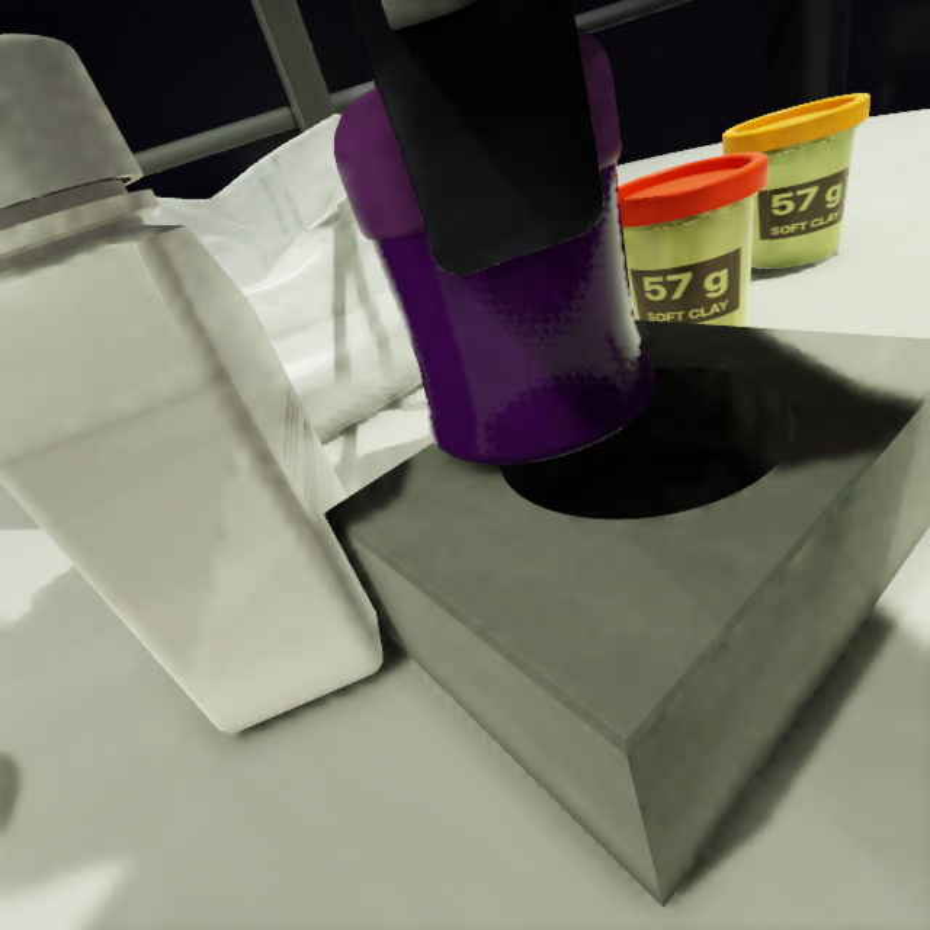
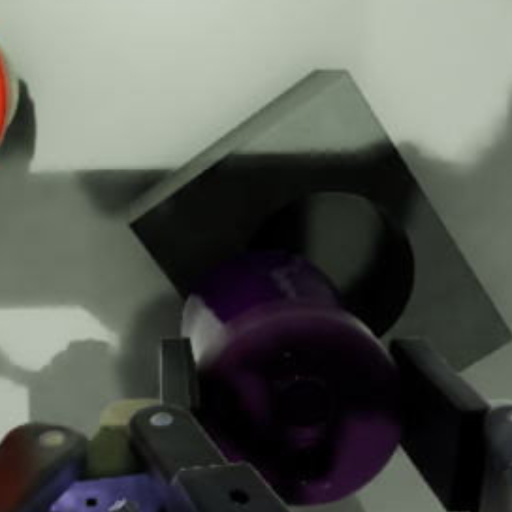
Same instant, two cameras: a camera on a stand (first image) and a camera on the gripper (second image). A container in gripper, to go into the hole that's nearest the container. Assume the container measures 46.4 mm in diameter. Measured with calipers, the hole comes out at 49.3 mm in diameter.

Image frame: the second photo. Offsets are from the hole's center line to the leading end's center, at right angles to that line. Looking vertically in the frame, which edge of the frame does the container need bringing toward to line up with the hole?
The top edge
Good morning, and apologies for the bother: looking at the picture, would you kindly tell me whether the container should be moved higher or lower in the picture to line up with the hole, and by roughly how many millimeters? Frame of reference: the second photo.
Higher, by 14.2 mm
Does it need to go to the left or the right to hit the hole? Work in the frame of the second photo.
right
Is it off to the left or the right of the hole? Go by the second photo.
left
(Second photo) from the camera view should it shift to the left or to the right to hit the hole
to the right
